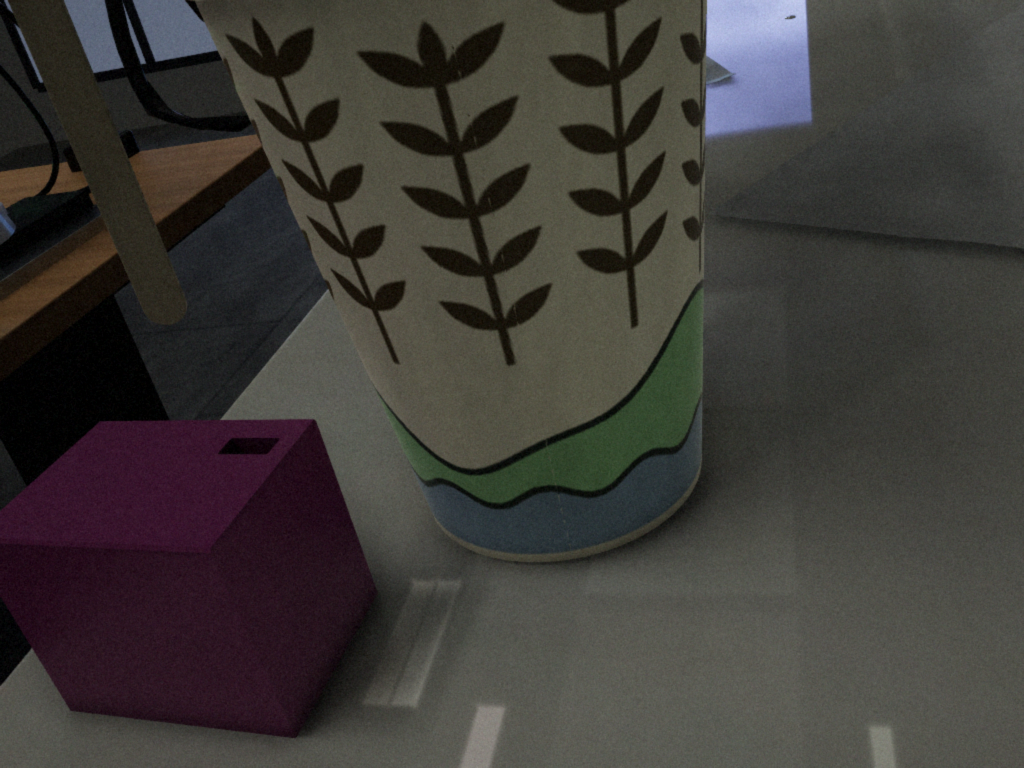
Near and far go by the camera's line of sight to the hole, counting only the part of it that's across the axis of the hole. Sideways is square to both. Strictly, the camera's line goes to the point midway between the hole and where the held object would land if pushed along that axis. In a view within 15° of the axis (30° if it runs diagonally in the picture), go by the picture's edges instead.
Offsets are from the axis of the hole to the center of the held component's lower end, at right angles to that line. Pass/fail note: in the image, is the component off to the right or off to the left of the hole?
Off to the left
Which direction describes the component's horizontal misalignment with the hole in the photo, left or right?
Left
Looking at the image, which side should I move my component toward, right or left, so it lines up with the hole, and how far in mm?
Right, 4 mm
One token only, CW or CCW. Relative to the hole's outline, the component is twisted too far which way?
CCW
